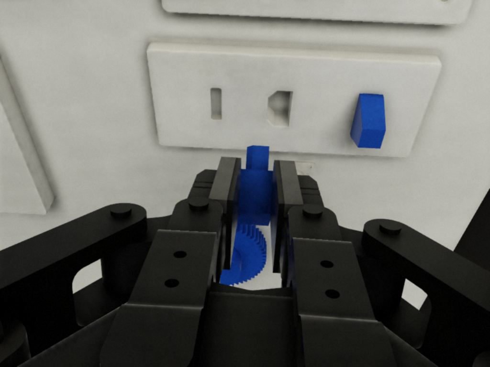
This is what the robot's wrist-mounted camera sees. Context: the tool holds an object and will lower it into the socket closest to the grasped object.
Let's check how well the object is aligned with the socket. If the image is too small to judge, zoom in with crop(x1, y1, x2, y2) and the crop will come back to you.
crop(120, 30, 340, 250)
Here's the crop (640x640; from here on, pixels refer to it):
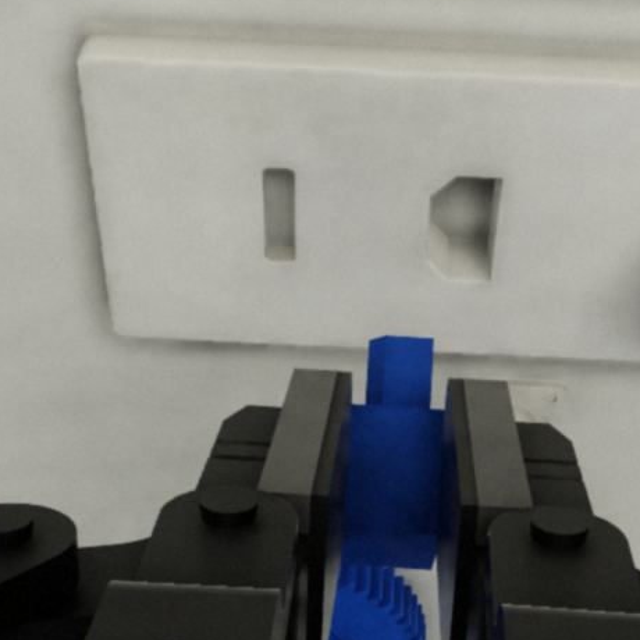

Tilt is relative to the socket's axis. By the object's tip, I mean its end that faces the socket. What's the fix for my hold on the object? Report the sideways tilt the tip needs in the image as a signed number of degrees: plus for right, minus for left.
-2°

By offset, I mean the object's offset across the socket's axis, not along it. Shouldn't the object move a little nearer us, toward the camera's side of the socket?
No

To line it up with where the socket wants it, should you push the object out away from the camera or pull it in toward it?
Push out

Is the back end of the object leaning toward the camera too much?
No

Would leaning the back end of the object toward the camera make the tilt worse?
No
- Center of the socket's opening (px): [461, 231]
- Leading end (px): [399, 359]
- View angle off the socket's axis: 36°
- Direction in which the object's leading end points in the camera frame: [0.06, -0.96, 0.29]
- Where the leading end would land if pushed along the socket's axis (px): [404, 226]
